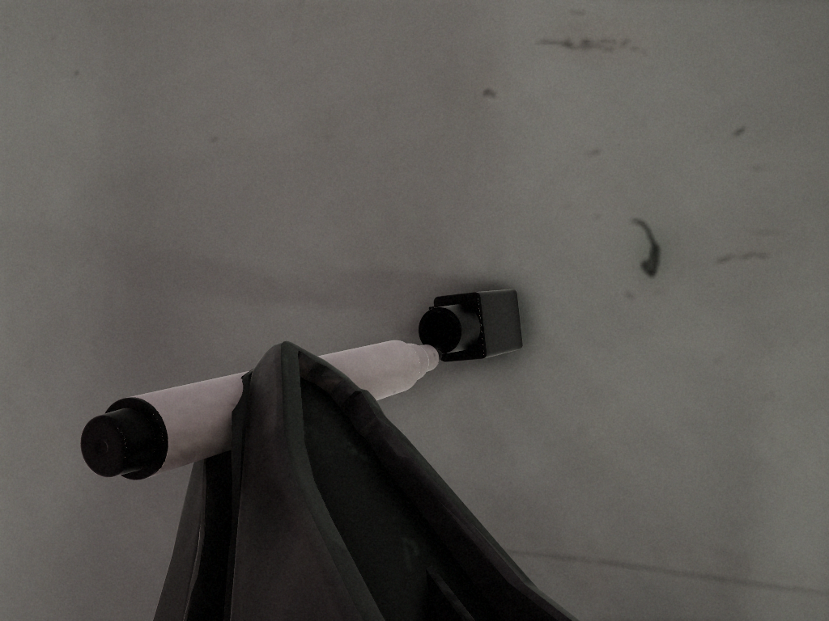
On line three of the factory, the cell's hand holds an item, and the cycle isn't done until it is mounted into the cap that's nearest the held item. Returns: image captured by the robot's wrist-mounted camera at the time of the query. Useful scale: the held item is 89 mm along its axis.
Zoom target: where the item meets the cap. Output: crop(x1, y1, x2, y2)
crop(350, 280, 500, 430)
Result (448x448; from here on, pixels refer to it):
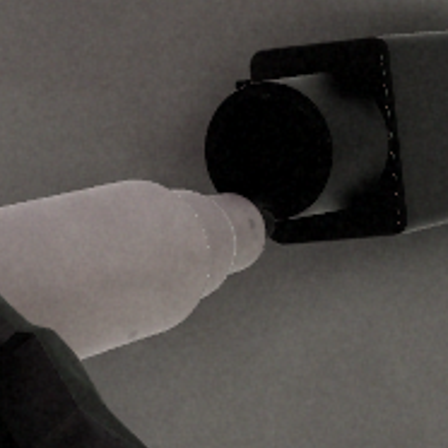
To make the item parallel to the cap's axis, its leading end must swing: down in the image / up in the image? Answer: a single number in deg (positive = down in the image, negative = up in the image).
1
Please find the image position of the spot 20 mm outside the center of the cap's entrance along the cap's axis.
[130, 174]
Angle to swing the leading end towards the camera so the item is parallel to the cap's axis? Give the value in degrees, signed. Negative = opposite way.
0
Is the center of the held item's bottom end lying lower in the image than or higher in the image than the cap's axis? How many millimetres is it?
lower, 4.5 mm
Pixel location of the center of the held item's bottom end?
[264, 222]
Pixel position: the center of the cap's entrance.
[266, 151]
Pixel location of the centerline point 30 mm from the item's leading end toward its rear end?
[44, 283]
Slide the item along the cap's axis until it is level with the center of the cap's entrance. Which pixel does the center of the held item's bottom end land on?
[282, 218]
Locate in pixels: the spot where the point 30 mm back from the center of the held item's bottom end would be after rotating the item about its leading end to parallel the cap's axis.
[42, 271]
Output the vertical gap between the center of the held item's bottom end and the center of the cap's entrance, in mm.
3.0 mm
